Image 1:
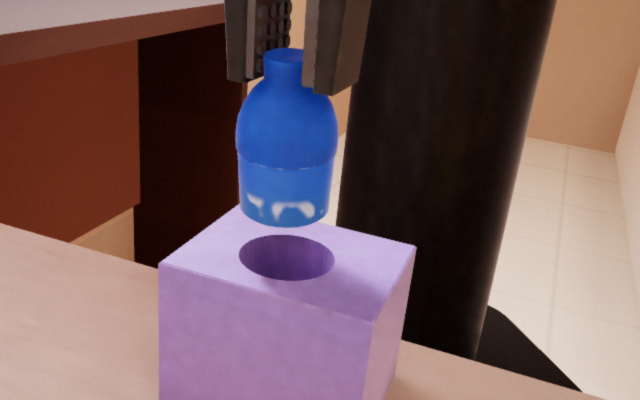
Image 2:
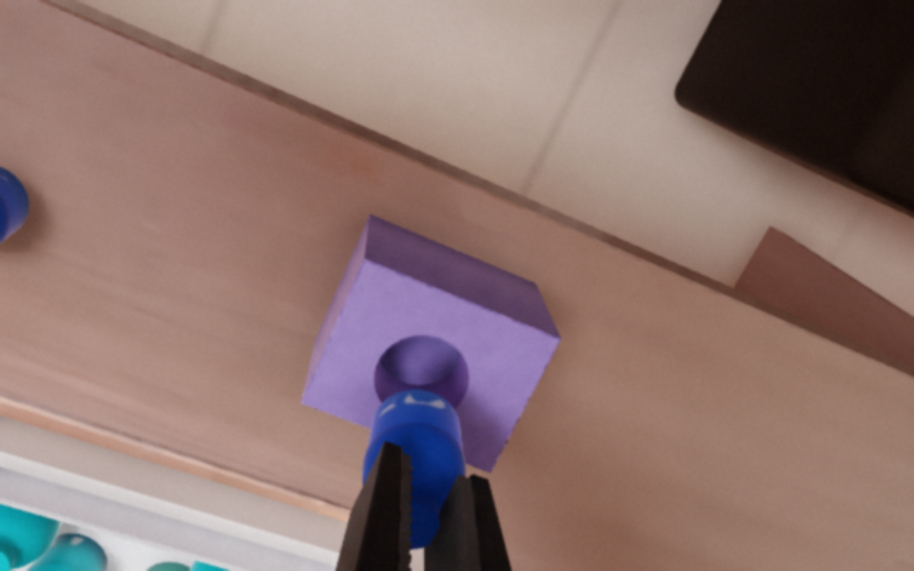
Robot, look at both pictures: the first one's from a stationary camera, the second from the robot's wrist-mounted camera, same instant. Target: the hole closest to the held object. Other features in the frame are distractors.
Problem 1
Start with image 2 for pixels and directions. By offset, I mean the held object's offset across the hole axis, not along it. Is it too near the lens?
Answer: No

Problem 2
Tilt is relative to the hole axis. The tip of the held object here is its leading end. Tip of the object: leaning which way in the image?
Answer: Right

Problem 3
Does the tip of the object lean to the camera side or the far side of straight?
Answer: It leans to the camera side, by 5.2°.

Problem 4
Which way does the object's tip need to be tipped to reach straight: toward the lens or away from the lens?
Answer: Away from the lens, by 5.2°.

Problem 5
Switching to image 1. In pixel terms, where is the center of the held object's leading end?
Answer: (284, 206)

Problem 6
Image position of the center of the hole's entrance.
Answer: (287, 256)

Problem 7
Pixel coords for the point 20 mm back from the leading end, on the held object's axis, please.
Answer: (287, 137)

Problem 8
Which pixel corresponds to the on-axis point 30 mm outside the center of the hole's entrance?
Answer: (295, 156)

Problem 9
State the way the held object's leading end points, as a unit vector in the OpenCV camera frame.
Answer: [-0.06, 0.88, 0.48]

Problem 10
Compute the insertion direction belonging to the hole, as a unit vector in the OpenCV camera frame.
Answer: [-0.09, 0.92, 0.39]

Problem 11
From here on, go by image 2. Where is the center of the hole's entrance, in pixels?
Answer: (421, 379)

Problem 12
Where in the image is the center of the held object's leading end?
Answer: (415, 425)

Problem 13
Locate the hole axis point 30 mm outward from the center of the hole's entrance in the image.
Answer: (424, 430)

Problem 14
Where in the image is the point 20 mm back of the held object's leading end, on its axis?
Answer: (414, 471)

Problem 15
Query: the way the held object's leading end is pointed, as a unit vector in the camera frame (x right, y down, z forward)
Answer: [-0.02, -0.42, 0.91]

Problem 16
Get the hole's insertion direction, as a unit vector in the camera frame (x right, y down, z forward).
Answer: [-0.06, -0.33, 0.94]

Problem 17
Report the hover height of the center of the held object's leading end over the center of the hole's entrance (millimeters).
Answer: 17.6

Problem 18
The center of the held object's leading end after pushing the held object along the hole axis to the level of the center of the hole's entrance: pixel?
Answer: (414, 396)

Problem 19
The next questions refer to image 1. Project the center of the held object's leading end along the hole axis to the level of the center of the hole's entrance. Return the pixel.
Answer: (280, 265)

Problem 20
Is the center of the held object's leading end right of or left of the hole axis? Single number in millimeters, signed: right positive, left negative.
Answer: -1.8

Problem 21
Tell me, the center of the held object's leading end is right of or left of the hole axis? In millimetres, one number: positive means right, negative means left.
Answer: -1.8
